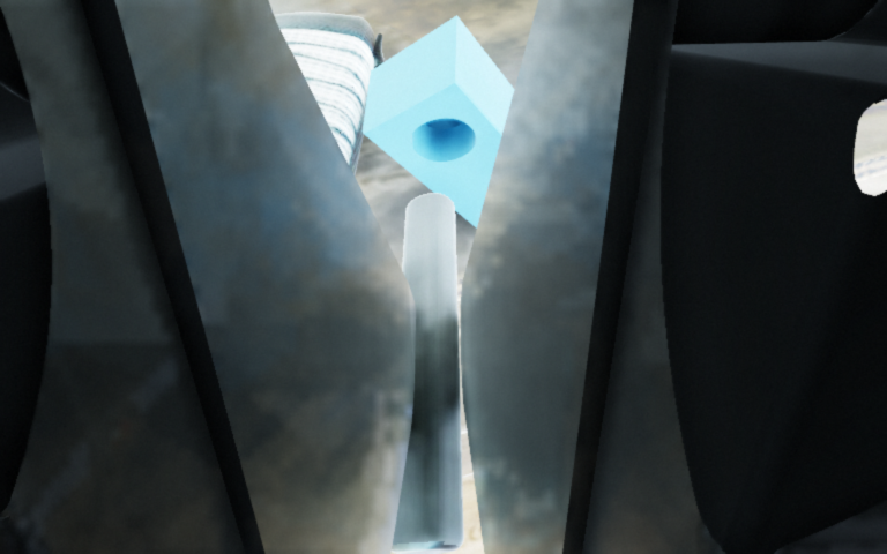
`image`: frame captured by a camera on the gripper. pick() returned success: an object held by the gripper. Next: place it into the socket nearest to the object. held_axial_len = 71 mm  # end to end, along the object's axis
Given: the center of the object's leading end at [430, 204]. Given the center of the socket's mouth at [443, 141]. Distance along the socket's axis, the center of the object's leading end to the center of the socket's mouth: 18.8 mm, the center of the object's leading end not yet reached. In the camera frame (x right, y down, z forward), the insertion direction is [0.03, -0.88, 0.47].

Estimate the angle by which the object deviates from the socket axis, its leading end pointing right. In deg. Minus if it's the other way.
-2
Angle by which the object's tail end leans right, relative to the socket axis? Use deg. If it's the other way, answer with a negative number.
2
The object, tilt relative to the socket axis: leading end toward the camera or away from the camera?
away
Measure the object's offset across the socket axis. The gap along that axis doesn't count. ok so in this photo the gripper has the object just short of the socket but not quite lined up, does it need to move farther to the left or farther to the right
farther to the right
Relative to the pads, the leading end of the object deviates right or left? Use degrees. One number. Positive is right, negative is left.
1
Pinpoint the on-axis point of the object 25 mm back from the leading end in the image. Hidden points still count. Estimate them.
[429, 298]
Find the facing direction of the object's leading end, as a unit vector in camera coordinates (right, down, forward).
[0.00, -0.84, 0.55]
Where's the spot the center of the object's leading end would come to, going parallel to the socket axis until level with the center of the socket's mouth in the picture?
[433, 142]
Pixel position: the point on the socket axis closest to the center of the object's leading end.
[440, 203]
